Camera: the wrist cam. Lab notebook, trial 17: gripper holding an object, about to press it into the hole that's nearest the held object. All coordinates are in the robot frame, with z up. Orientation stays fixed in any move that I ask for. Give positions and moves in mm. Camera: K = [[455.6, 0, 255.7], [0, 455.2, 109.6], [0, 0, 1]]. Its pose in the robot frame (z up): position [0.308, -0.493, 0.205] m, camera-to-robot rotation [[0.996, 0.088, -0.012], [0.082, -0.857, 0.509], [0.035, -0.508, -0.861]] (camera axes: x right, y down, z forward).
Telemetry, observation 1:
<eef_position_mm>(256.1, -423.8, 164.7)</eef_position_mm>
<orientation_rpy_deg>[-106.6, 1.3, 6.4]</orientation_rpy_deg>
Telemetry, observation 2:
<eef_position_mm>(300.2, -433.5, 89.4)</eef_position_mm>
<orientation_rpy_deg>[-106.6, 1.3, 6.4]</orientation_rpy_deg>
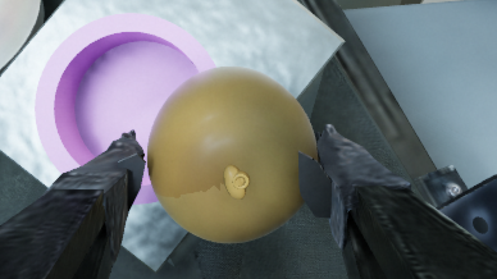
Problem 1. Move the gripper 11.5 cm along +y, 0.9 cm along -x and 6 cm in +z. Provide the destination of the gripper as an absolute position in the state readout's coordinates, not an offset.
(291.2, -318.5, 149.4)

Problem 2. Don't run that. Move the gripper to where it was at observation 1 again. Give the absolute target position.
(256.1, -423.8, 164.7)

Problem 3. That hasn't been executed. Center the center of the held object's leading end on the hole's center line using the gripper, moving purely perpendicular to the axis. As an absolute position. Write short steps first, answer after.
Now at (300.2, -433.5, 89.4)
Move by (-32.5, 5.5, 6.0)
x: 300.2 - 32.5 = 267.7
y: -433.5 + 5.5 = -428.0
z: 89.4 + 6.0 = 95.4
Answer: (267.7, -428.0, 95.4)

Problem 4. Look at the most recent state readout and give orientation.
[-106.6, 1.3, 6.4]
